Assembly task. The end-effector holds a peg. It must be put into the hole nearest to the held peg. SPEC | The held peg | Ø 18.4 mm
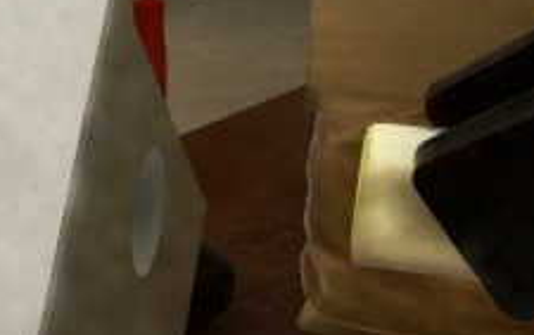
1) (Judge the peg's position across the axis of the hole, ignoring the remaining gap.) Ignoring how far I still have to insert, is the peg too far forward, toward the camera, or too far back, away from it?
It's too far forward.
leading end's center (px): (357, 193)
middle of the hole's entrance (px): (149, 212)
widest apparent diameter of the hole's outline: 130 px
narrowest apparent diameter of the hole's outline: 30 px
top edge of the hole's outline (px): (156, 147)
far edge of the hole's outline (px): (163, 212)
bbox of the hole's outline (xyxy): [132, 147, 164, 276]
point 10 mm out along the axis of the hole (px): (219, 219)
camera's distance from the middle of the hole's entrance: 14.3 cm
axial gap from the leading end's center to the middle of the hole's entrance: 27 mm
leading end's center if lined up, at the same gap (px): (353, 233)
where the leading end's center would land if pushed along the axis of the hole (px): (147, 174)
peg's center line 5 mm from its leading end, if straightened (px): (400, 196)
